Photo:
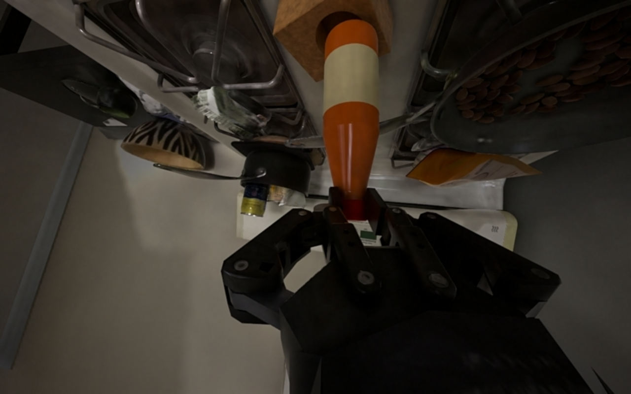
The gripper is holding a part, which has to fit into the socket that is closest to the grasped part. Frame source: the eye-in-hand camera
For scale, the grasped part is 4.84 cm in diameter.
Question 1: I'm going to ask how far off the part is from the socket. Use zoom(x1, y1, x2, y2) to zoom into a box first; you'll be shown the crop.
zoom(270, 0, 550, 280)
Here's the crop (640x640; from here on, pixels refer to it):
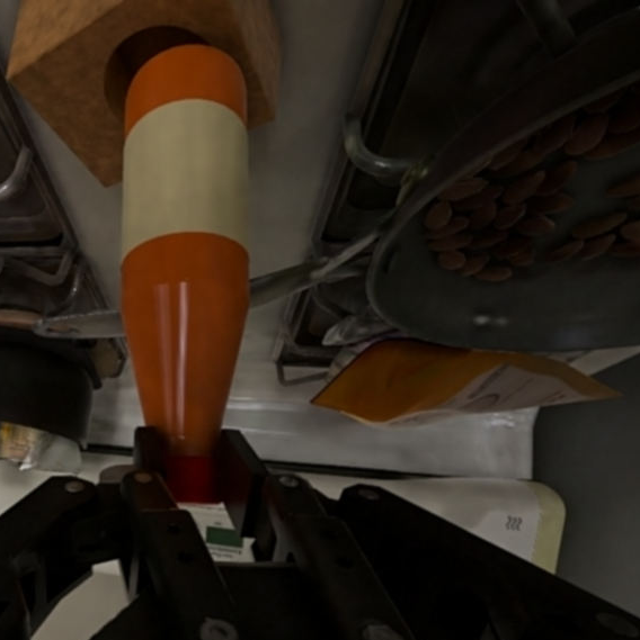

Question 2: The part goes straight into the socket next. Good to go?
Not yet. Tilt the part's tail end 6° left, pivoting on its leading end. Shift the part 9 mm left and 1 mm farther from the camera. Then slide it straight in.
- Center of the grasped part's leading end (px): [184, 97]
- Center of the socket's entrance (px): [163, 89]
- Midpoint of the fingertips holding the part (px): [183, 452]
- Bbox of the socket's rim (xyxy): [103, 25, 225, 139]
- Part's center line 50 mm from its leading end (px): [184, 209]
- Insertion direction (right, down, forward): [0.14, -0.98, 0.16]
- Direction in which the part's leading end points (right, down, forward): [0.03, -0.99, 0.14]
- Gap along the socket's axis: 4 mm
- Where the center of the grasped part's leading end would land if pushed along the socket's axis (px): [185, 89]
